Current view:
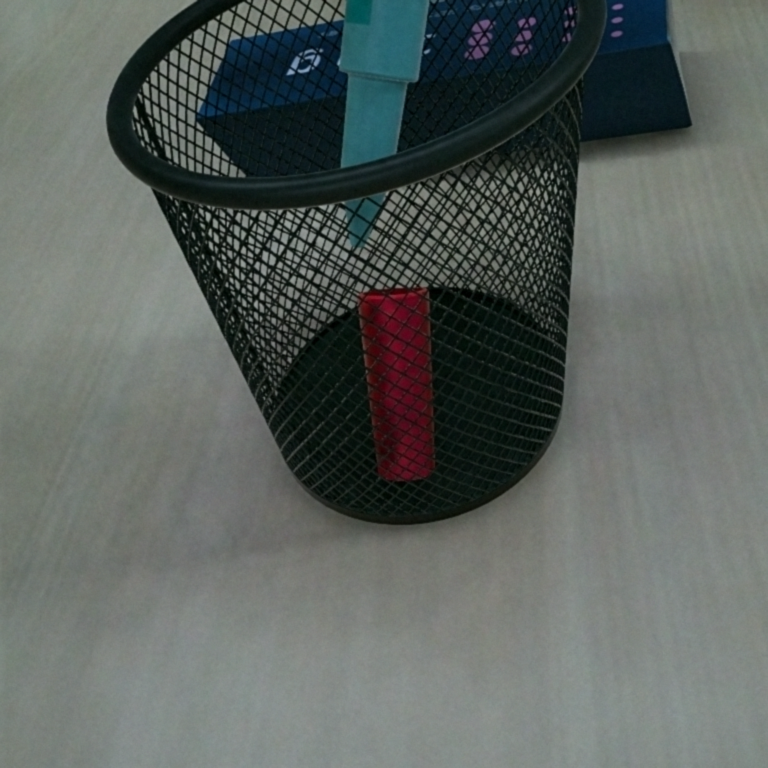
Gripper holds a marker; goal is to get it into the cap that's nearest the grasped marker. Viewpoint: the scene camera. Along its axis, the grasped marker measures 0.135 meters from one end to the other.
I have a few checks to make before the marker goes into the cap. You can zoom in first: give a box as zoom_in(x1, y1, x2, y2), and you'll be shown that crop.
zoom_in(290, 110, 520, 340)
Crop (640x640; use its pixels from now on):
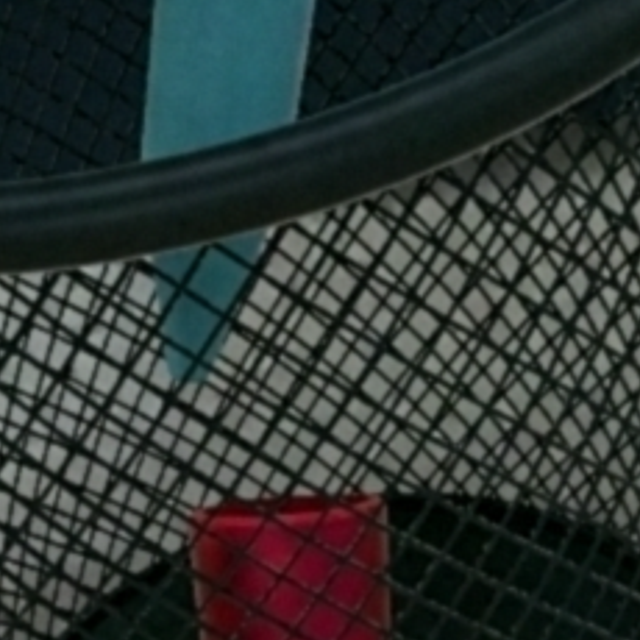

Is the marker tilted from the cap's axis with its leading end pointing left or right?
Left

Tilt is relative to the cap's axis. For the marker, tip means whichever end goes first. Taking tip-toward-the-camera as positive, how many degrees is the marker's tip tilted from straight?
-10 degrees

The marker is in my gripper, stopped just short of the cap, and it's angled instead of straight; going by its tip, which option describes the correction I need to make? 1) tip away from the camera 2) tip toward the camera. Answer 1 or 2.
2

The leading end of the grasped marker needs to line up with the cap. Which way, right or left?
Right

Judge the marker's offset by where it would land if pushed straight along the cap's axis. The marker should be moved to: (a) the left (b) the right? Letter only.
b

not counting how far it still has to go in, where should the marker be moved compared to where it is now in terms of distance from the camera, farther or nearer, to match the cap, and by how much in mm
farther, 5.6 mm

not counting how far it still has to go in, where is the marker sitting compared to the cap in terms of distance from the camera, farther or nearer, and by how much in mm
nearer, 5.6 mm

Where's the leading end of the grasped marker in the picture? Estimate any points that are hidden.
(187, 380)

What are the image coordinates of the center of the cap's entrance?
(285, 505)

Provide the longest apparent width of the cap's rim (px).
168

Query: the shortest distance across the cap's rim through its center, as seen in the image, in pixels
19

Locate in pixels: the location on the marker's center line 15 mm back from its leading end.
(211, 187)

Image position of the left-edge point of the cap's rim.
(201, 512)

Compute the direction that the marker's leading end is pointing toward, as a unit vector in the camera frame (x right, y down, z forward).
[-0.13, 0.91, 0.38]

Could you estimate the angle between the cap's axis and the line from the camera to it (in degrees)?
83

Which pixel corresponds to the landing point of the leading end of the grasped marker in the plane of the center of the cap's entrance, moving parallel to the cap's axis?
(199, 520)
